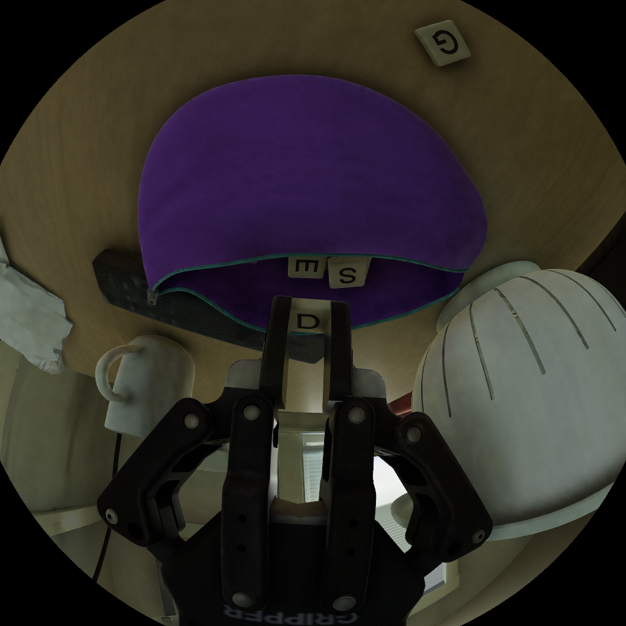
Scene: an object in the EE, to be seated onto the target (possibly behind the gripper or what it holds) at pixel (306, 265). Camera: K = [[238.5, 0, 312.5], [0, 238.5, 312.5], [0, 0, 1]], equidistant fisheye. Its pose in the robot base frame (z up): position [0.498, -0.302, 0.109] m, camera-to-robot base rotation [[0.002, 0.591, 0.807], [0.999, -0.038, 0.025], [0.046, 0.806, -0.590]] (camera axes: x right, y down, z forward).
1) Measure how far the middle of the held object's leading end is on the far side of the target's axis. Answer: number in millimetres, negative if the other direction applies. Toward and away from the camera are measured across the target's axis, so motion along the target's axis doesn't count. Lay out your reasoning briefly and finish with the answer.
Leading end at (309, 312), target at (306, 265)
Gap along the axis ≈ 30.0 mm
Pushed straight on, it lands at (307, 263)
Its miss has a component of 2.3 px towards the camera
Scale that way ≈ 1.48 px/mm
Offset = 2.3 / 1.48 = 1.6 mm
So: -1.6
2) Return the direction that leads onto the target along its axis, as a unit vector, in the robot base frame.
[0.00, 0.00, -1.00]
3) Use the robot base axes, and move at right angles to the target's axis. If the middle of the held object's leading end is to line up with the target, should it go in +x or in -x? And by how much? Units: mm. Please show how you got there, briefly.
Move right ≈ -0.2 mm, along [-0.01, 1.00, 0.00]
Move away from the camera ≈ 1.6 mm, along [1.00, 0.01, 0.00]
x: -0.2 × -0.01 + 1.6 × 1.0 = 1.6 mm
So: +x, 1.6 mm
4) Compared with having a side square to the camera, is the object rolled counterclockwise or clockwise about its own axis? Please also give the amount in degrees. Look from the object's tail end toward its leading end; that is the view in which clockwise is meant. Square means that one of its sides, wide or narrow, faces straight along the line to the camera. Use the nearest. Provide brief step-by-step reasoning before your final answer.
Across its leading end, its midline runs from (286, 310) to (331, 313)
Square to the camera, that would run from (286, 310) to (332, 313)
So it's rolled about 1° clockwise
So: Clockwise, 1°
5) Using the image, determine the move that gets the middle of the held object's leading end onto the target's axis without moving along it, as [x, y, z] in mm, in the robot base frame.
[1.6, -0.2, 0.0]
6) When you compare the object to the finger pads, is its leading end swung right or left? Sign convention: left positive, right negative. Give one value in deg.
0
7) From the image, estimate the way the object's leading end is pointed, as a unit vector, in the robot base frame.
[-0.03, 0.09, -1.00]
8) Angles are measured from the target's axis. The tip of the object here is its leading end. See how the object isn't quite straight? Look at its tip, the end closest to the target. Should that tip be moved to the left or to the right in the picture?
Left
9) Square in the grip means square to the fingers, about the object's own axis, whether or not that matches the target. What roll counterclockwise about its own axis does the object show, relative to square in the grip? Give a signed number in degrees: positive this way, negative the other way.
1
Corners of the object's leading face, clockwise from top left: (286, 296), (334, 299), (329, 325), (287, 322)
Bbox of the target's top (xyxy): [287, 250, 328, 279]
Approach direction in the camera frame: [-0.05, -0.81, 0.59]
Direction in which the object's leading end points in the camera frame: [0.04, -0.82, 0.57]
